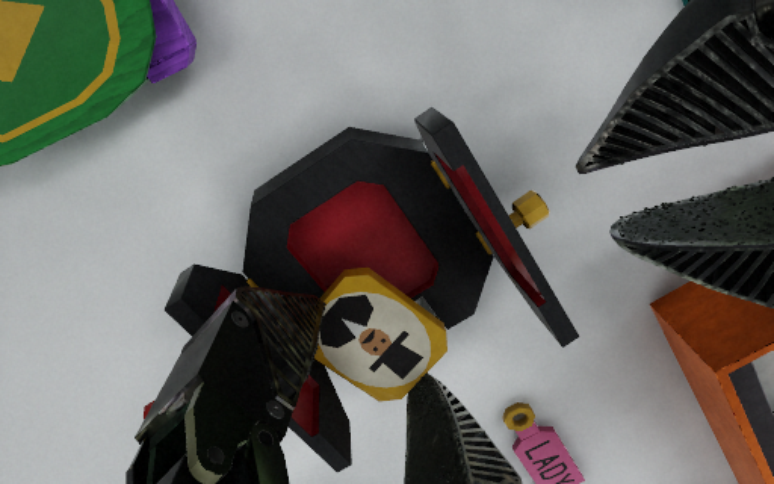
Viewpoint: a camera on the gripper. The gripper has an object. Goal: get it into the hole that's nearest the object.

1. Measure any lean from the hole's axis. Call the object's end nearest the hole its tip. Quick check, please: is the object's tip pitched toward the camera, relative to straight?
No
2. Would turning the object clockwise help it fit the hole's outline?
Yes.
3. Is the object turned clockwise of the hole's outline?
No.
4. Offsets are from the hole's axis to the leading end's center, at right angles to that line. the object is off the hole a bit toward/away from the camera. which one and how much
away, 29.4 mm
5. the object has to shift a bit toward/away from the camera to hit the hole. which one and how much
toward, 29.4 mm
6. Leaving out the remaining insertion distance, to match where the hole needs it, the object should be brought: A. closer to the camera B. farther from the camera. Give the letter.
A
